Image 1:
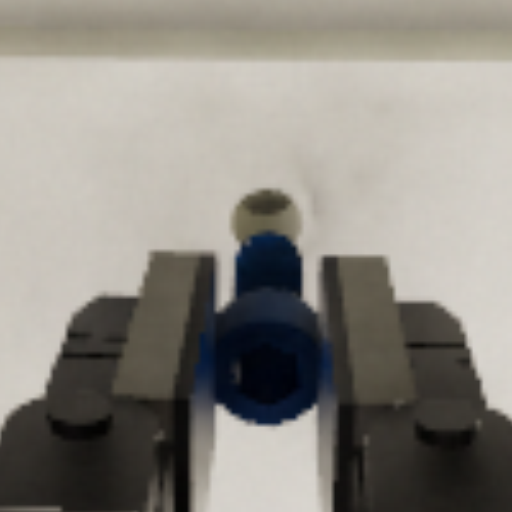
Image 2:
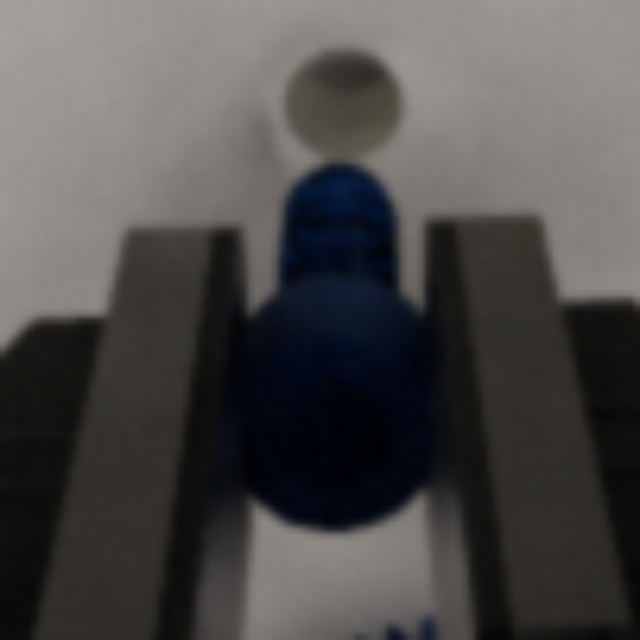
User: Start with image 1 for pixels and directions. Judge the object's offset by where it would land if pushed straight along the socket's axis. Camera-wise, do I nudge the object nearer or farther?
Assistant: farther

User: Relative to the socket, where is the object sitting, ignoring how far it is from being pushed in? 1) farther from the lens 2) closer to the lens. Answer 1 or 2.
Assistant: 2

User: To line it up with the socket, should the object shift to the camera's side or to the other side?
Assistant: the other side
